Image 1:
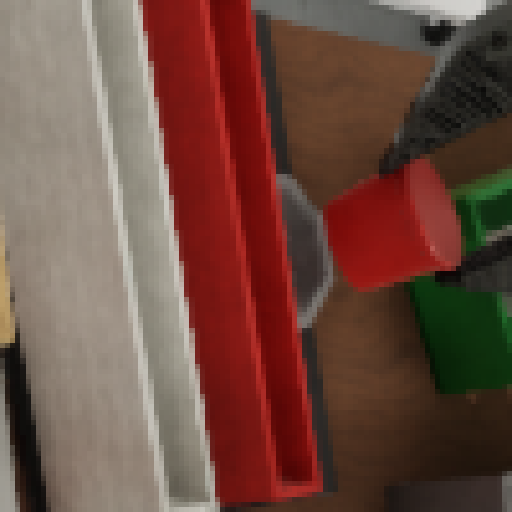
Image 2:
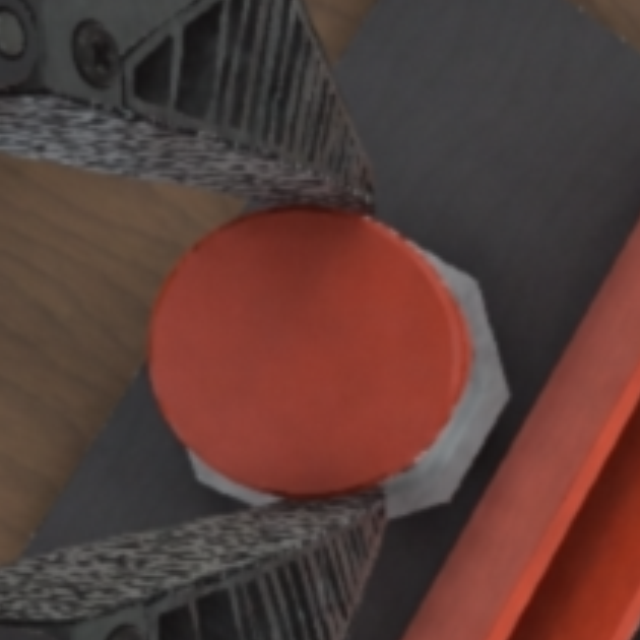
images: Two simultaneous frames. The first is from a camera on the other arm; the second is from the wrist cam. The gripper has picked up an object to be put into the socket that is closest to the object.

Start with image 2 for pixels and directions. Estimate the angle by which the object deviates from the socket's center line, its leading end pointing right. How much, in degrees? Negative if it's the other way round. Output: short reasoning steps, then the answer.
Leading end at (367, 352)
30 mm back along its center line: (314, 353)
If it were straight, that would be at (397, 349)
The difference has a component of 82.1 px left
At about 7.75 px/mm, that's 82.1 / 7.75 = 10.6 mm
Its rear end leans asin(10.6 / 30) = 21° that way, so its leading end points right
Answer: 21
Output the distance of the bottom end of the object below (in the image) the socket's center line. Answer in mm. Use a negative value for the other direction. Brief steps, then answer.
Leading end at (367, 352), socket at (344, 375)
Gap along the axis ≈ 30.8 mm
Pushed straight in, it lands at (342, 353)
Its miss has a component of 21.9 px toward the top of the picture
Scale that way ≈ 5.6 px/mm
Offset = 21.9 / 5.6 = 3.9 mm
Answer: -3.9
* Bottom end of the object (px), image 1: (348, 245)
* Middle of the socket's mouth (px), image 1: (277, 251)
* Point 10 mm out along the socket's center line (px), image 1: (298, 246)
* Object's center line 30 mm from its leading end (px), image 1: (425, 214)
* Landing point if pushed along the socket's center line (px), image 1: (283, 260)
